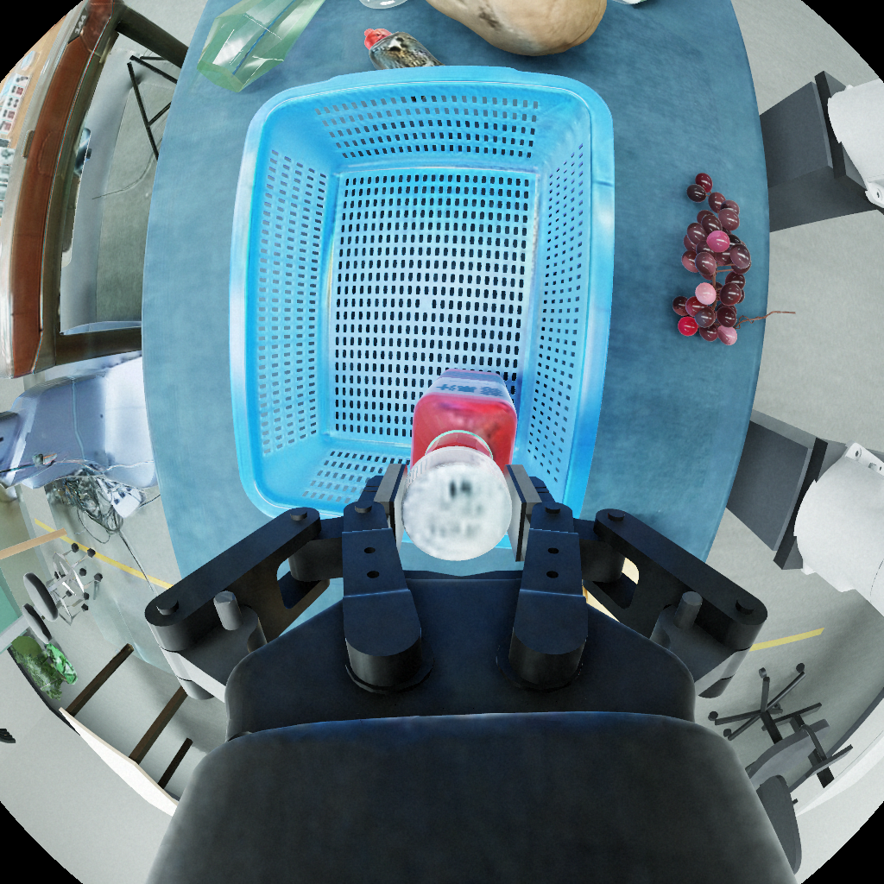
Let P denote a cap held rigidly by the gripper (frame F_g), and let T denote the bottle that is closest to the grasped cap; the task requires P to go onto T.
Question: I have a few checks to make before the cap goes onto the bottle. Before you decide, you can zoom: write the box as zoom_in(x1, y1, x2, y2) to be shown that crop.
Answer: zoom_in(370, 400, 550, 580)
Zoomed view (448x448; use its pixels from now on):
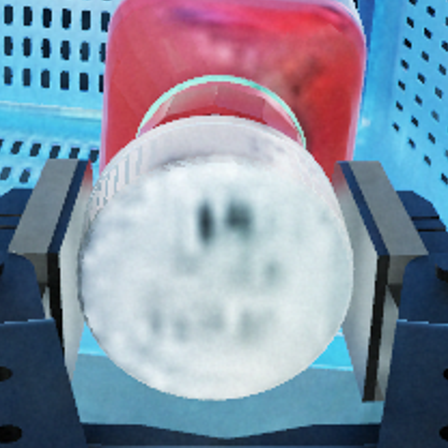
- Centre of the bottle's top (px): [213, 194]
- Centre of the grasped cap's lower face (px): [212, 238]
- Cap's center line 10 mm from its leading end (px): [214, 267]
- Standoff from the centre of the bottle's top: 28.6 mm
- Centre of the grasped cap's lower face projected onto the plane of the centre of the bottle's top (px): [224, 172]
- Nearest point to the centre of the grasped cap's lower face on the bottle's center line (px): [199, 263]
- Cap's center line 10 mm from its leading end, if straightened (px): [207, 267]
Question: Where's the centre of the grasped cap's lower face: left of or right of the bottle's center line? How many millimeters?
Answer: 1.3 mm right
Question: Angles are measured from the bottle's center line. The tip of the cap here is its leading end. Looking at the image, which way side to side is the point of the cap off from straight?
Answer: Left
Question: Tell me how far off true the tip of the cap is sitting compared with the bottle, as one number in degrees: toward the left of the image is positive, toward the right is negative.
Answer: 5.8°
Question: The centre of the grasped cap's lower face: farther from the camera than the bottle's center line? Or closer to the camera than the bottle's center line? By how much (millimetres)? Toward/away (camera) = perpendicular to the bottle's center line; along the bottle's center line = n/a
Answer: 4.6 mm closer
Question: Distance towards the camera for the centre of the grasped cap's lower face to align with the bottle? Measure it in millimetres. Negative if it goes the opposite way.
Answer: -4.6
